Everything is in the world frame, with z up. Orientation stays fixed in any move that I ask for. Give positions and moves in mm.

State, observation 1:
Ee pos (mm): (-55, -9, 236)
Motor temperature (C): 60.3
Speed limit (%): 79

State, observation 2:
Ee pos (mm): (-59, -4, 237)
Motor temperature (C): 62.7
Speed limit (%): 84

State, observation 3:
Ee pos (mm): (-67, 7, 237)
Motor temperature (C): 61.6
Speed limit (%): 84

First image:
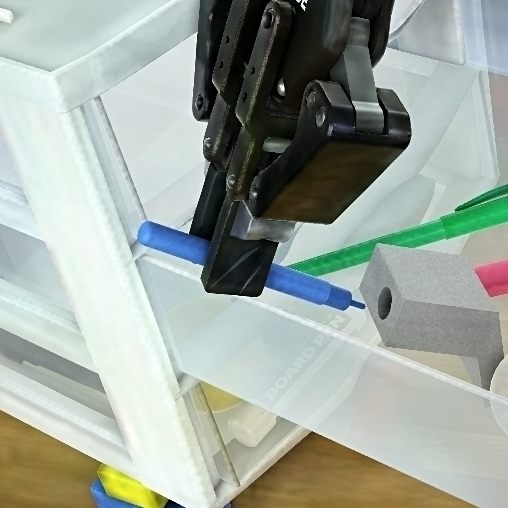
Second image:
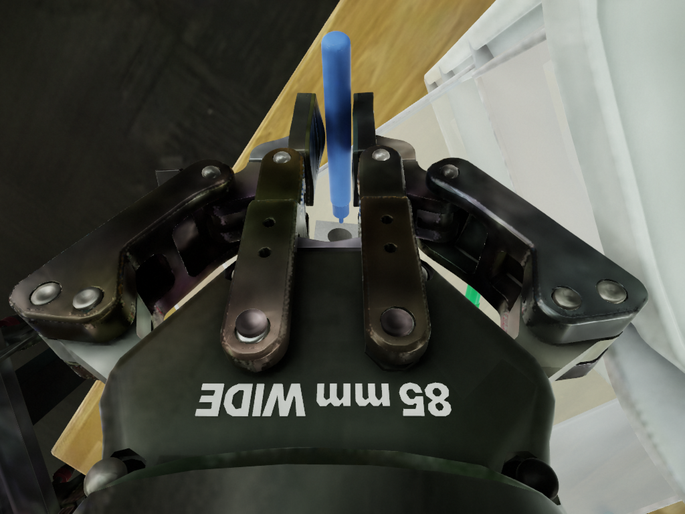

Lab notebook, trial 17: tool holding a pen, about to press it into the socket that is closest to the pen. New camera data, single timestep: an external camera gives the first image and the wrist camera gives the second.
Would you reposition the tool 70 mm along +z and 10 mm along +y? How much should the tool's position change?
(0, 10, 70)
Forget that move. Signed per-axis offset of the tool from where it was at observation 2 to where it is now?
(-8, 11, 0)
